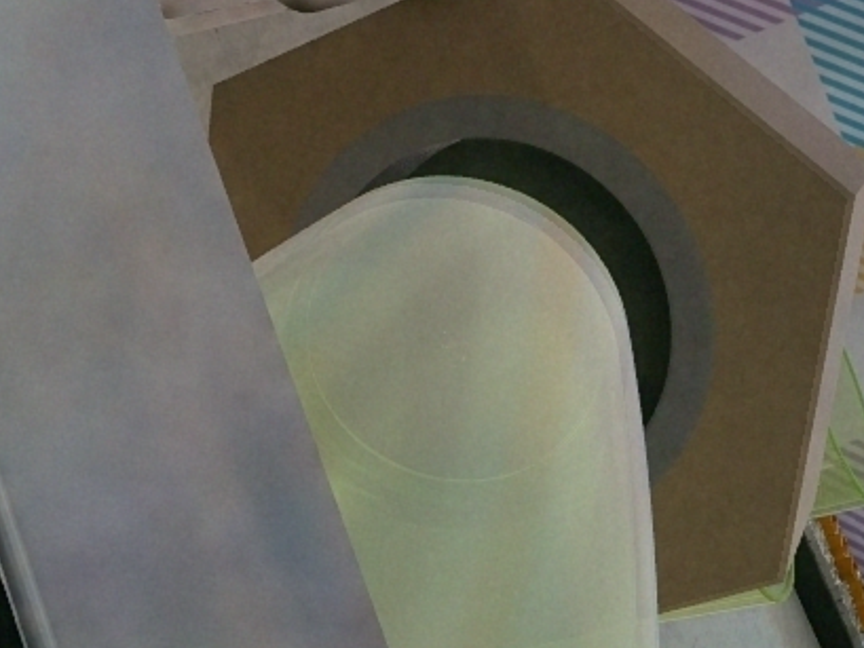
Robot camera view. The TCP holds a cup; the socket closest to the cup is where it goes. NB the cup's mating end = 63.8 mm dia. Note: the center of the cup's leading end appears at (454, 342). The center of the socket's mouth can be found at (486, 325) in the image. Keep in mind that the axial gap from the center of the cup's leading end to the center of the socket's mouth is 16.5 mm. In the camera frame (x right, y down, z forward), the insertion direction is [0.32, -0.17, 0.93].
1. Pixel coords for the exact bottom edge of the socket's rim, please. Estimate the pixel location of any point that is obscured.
(486, 504)
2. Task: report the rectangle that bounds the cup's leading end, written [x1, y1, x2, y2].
[284, 174, 629, 497]
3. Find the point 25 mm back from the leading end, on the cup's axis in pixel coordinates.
(423, 407)
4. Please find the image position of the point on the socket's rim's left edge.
(316, 312)
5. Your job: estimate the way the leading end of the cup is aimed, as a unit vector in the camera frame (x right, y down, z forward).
[0.17, -0.34, 0.92]
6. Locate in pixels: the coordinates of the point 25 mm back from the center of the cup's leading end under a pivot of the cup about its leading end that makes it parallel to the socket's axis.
(397, 377)
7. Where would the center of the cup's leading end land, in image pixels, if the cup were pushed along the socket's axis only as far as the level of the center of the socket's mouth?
(486, 322)
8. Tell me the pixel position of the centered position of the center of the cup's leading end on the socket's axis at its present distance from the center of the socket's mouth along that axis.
(454, 345)
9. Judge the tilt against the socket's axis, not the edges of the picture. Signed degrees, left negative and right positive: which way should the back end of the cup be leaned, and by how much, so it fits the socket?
-9°
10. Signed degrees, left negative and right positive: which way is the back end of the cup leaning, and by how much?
+9°
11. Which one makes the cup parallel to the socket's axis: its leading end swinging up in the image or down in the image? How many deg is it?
10° down
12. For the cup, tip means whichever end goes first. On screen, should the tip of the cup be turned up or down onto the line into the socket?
down
